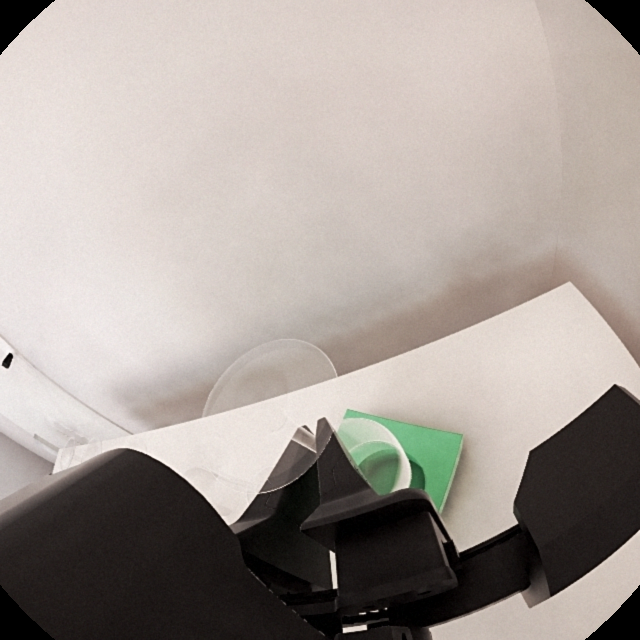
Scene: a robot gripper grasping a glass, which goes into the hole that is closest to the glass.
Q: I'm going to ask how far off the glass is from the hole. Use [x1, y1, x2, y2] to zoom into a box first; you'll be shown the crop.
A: [210, 360, 460, 610]
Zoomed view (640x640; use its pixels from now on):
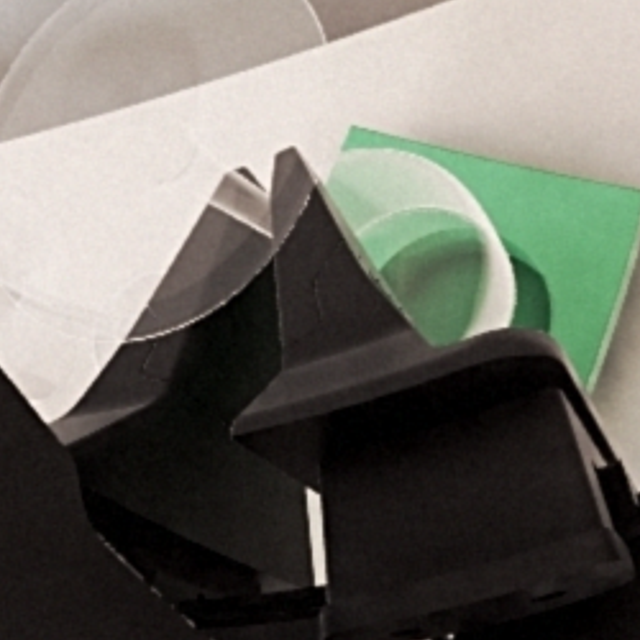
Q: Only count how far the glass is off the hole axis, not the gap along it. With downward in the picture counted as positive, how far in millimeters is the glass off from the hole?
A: -3.0 mm
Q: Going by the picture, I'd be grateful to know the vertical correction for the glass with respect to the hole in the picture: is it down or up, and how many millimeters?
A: Down, 3.0 mm
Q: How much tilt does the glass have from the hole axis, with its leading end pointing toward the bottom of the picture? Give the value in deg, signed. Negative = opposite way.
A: -1
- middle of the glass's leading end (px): (418,299)
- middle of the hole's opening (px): (453,318)
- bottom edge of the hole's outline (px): (460,411)
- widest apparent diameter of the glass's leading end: 196 px
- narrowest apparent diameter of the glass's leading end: 180 px
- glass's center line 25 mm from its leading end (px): (390,284)
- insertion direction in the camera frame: [0.41, 0.62, 0.66]
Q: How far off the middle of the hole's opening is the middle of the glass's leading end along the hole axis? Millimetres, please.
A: Unclear from nearly end-on: roughly 12 to 36 mm. A look from the side would settle it.
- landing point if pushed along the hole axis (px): (438,311)
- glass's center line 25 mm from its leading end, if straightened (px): (392,283)
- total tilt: 1°
